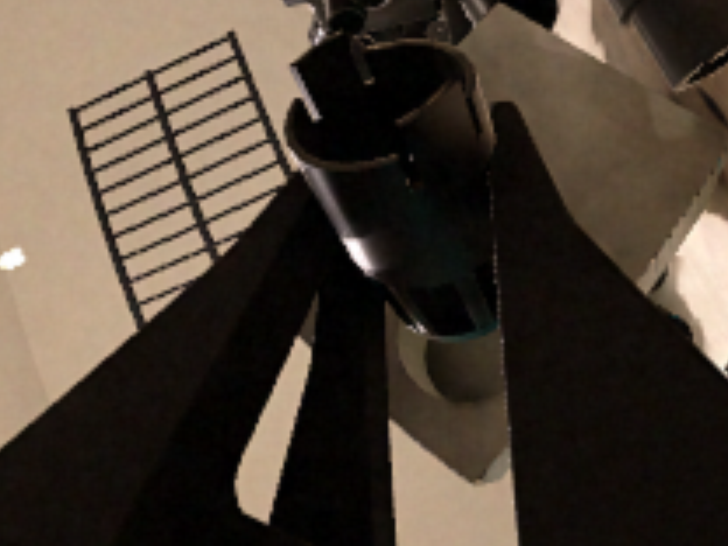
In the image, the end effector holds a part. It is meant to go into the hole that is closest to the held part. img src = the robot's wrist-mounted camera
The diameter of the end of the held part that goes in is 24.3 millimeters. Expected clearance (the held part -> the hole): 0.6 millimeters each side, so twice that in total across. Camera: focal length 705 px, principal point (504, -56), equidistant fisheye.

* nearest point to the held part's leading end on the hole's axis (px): (440, 309)
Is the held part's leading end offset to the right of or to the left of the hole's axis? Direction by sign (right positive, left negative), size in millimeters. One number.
3.2
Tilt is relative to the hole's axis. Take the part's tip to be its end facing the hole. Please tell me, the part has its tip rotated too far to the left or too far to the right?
Too far to the right.
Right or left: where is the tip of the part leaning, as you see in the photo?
right
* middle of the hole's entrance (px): (465, 337)
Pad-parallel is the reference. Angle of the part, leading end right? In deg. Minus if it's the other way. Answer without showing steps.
2
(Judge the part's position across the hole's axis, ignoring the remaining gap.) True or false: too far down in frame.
False
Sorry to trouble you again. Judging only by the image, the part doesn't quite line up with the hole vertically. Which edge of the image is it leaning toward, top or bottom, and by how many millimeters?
Top, 3.9 mm
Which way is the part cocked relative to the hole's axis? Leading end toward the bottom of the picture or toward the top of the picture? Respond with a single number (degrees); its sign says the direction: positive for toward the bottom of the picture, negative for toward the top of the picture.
21
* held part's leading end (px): (461, 285)
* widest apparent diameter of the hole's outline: 136 px
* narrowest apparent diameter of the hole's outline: 128 px
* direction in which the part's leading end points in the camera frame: [0.23, 0.87, 0.43]
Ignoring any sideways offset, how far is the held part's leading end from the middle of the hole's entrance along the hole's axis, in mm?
Unclear from nearly end-on: probably 20 to 35 mm. A side view would settle it.
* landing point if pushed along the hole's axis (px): (482, 317)
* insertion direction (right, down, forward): [0.10, 0.66, 0.74]
